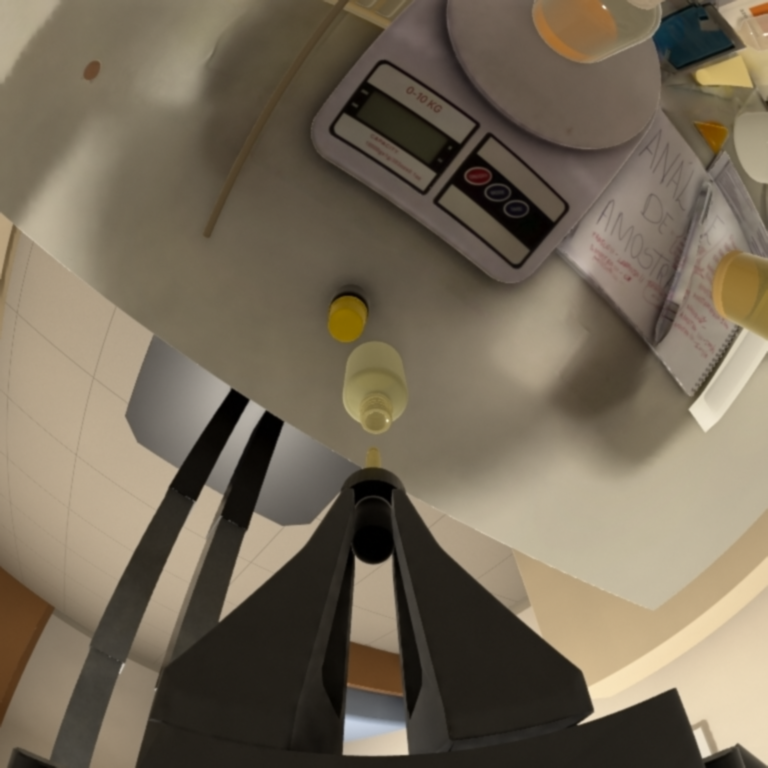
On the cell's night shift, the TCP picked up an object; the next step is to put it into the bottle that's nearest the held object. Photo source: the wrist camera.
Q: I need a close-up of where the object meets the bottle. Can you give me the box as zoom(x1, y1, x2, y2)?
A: zoom(320, 380, 460, 520)
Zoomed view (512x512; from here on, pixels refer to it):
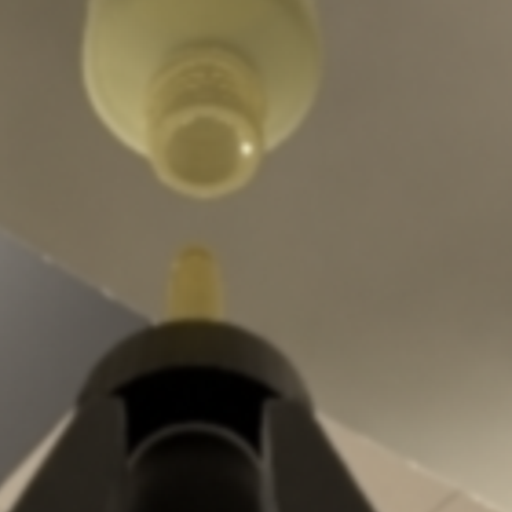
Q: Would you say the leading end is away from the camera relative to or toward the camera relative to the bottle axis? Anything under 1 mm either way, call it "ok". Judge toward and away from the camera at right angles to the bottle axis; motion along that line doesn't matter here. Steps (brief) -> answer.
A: Leading end at (195, 260), bottle at (205, 151)
Gap along the axis ≈ 19.5 mm
Pushed straight in, it lands at (194, 183)
Its miss has a component of 31.7 px away from the camera
Scale that way ≈ 5.64 px/mm
Offset = 31.7 / 5.64 = 5.6 mm
Final answer: away
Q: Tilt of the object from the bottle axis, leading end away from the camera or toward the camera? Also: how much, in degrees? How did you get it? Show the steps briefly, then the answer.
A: If it were straight, the object would be seen about 36° from end-on
It's seen about 16° from end-on
Its back end leans 36 - 16 = 20° toward the camera, so its leading end points away from the camera
Final answer: 20 degrees away
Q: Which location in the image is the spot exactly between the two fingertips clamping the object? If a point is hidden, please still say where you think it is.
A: (194, 454)
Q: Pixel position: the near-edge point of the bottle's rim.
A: (205, 118)
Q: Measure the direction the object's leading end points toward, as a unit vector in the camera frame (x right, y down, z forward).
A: [-0.03, -0.10, 1.00]
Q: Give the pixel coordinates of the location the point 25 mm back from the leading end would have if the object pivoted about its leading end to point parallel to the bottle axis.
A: (197, 379)
